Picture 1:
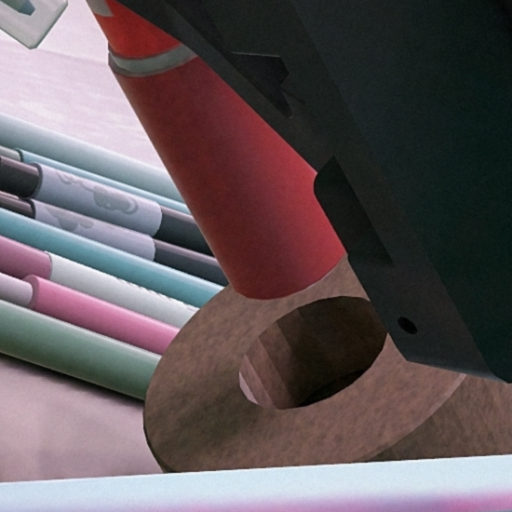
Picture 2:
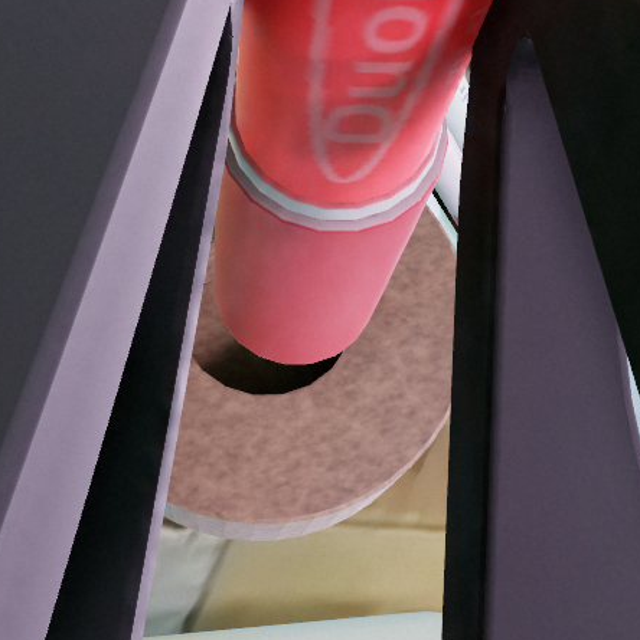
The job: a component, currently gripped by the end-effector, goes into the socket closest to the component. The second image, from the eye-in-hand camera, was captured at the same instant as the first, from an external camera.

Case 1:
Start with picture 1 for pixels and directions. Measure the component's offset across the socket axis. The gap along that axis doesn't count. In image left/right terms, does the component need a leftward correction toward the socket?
Yes

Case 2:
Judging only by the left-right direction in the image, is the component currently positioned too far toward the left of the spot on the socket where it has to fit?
No

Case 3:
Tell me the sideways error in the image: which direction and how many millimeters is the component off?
Right, 3.9 mm
